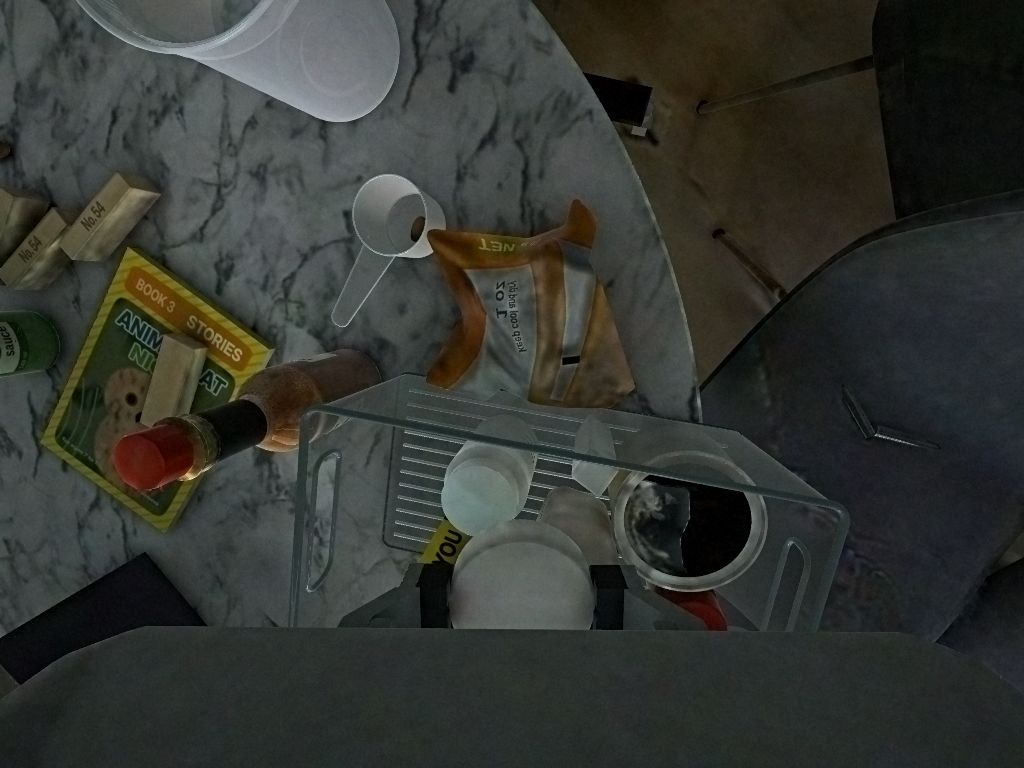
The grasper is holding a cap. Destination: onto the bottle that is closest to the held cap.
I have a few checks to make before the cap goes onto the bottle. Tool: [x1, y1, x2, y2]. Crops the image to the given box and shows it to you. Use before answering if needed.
[380, 370, 690, 680]
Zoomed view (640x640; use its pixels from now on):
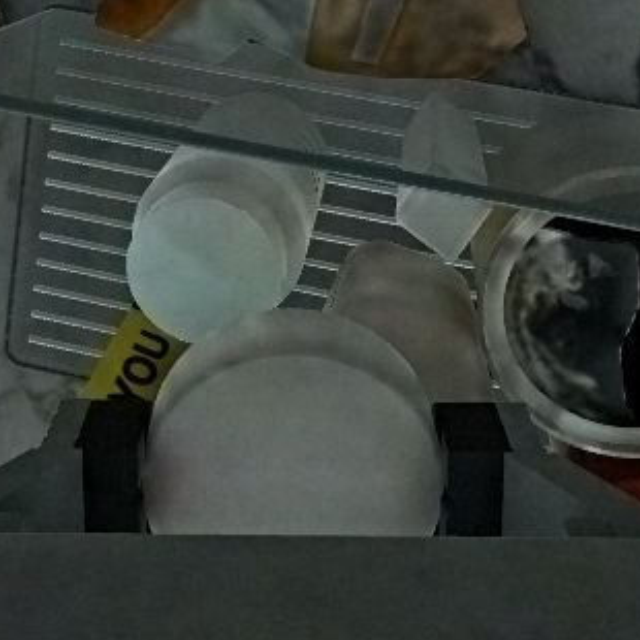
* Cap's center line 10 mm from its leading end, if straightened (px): (283, 475)
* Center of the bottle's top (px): (202, 272)
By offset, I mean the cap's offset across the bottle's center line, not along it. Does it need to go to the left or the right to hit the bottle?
left
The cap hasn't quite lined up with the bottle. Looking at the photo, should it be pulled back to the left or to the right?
It should be pulled back to the left.
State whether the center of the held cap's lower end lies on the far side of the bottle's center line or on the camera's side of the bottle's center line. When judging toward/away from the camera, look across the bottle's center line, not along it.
Camera's side
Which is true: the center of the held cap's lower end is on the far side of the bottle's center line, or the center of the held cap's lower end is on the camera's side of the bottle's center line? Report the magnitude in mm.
Camera's side, 22.6 mm
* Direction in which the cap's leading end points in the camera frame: [0.01, -0.20, 0.98]
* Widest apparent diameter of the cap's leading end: 282 px
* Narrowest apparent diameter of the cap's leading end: 251 px
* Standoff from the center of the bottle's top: 87.0 mm
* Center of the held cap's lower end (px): (291, 437)
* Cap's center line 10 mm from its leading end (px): (292, 476)
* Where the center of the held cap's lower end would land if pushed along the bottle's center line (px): (334, 233)
